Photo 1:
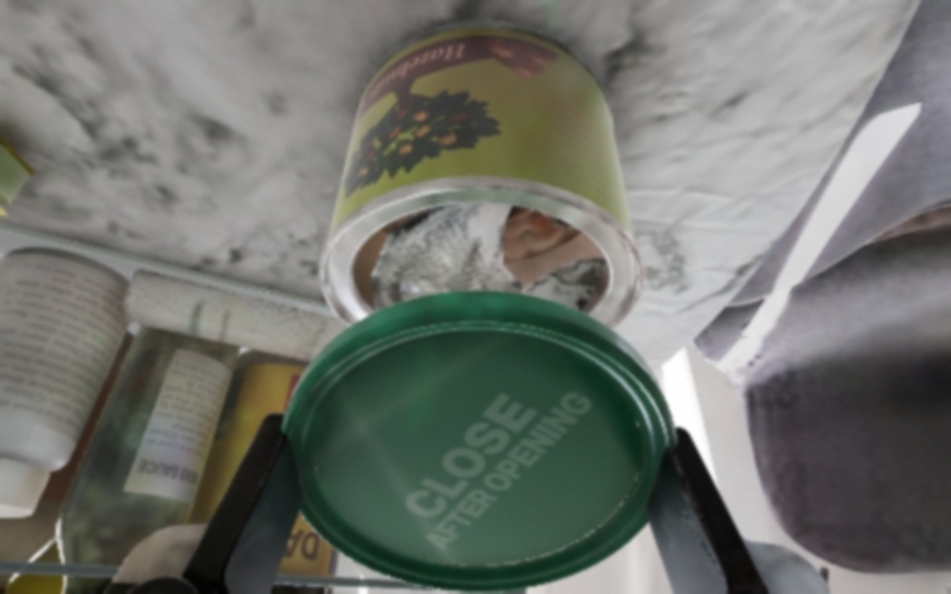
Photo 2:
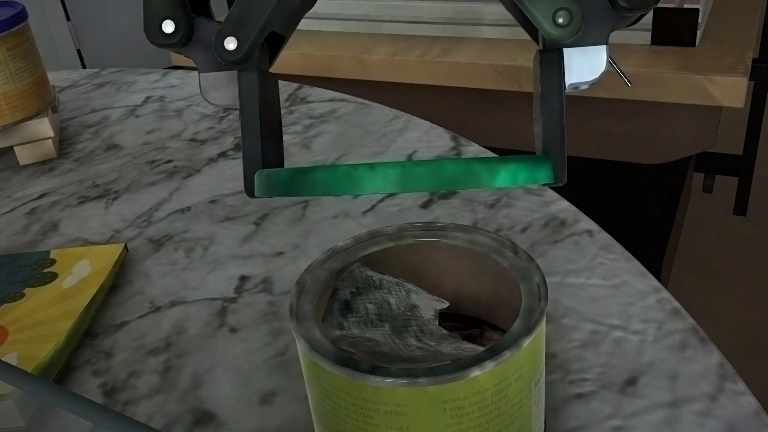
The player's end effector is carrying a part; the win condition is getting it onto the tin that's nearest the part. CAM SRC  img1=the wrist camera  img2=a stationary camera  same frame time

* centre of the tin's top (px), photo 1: [480, 300]
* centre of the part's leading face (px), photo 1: [477, 455]
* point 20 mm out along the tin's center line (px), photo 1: [479, 368]
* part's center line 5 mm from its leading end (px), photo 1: [477, 472]
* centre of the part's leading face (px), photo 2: [404, 188]
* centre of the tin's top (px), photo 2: [416, 288]
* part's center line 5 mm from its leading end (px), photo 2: [403, 171]
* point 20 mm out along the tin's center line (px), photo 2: [410, 238]
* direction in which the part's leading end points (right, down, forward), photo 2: [0.05, 1.00, 0.06]
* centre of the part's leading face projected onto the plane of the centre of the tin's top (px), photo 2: [415, 296]
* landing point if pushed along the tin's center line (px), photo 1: [479, 307]
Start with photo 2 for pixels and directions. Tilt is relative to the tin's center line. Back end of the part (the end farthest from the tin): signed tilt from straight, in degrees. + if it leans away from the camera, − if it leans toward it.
27°
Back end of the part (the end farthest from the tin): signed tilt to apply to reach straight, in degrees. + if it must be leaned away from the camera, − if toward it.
-27°
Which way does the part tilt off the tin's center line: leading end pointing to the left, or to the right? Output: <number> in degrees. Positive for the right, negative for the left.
-3
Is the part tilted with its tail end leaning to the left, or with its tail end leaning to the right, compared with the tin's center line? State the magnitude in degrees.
3° right
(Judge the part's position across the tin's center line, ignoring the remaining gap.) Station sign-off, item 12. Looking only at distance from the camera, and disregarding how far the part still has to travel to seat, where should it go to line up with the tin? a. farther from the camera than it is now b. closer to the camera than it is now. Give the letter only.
a
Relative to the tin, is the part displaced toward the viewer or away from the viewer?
Toward the viewer
